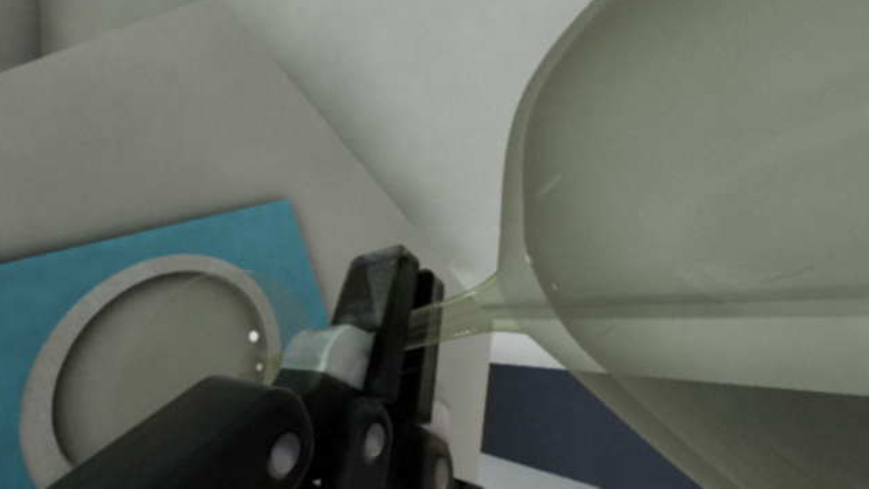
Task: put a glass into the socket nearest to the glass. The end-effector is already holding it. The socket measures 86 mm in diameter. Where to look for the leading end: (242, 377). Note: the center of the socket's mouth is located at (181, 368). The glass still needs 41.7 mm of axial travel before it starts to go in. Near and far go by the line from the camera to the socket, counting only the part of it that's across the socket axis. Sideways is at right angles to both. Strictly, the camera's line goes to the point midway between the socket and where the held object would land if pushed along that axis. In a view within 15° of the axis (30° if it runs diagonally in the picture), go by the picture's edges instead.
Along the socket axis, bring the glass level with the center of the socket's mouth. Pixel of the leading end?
(203, 366)
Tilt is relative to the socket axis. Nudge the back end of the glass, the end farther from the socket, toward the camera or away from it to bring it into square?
Toward the camera
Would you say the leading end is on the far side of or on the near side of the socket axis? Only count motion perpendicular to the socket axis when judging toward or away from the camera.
Far side
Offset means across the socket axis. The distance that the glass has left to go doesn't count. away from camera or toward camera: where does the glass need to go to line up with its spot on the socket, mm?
toward camera, 9.4 mm
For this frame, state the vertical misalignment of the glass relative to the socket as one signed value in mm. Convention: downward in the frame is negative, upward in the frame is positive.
+2.9 mm
